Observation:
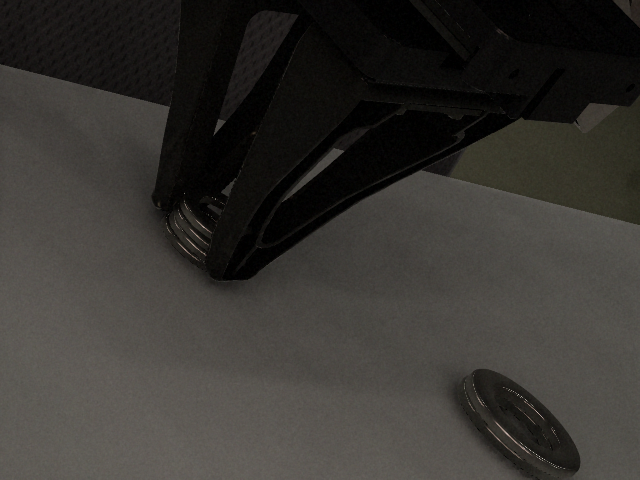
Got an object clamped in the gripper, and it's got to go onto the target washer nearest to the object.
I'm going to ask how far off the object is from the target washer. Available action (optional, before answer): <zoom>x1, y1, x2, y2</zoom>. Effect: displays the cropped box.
<zoom>150, 170, 280, 300</zoom>
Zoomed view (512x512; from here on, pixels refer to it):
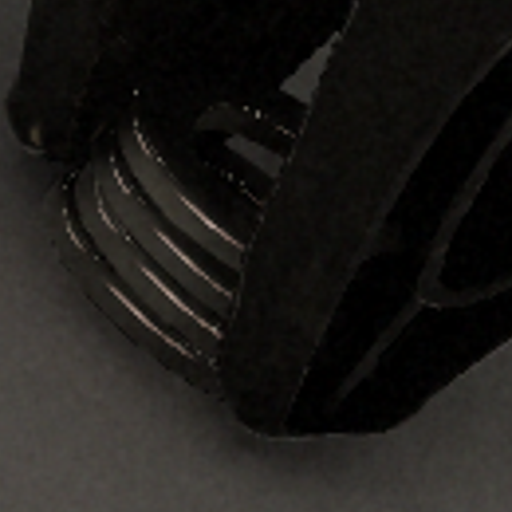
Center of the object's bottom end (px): (260,196)
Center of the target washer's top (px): (244,222)
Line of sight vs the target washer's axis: 70 degrees
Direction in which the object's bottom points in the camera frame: [-0.54, 0.72, 0.44]
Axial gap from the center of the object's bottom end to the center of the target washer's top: 2.0 mm
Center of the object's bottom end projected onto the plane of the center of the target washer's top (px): (239,221)
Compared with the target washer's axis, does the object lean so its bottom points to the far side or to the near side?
Far side
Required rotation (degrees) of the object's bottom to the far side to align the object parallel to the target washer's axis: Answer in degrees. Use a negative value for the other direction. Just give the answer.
-7
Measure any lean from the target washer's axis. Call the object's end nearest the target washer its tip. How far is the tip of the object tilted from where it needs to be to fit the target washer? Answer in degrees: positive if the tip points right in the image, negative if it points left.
+4°
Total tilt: 9 degrees
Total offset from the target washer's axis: 0.5 mm
